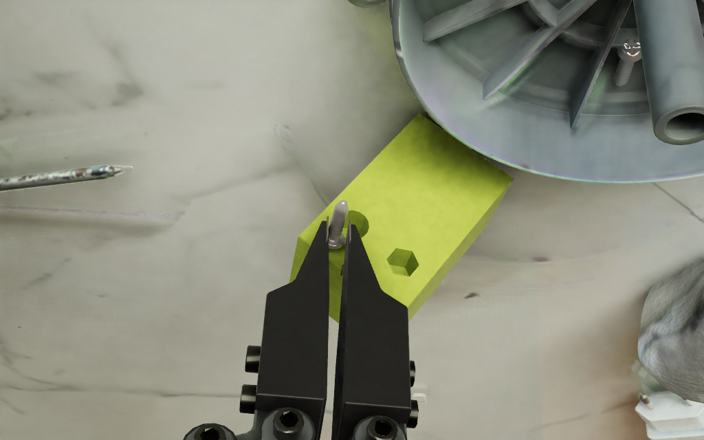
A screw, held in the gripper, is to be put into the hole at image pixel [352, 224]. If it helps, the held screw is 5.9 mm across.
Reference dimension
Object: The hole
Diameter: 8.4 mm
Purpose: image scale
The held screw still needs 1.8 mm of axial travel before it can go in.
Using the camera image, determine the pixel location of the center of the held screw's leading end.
(331, 242)

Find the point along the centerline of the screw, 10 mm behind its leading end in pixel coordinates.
(339, 215)

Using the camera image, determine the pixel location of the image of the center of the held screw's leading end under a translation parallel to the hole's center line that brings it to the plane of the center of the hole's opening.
(330, 246)

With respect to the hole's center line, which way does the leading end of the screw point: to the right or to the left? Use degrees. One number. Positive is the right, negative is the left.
-1

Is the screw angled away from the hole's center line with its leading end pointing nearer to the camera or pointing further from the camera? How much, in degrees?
nearer, 13°

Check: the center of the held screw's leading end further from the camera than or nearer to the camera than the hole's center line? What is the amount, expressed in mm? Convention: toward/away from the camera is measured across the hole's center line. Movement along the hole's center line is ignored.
nearer, 7.8 mm
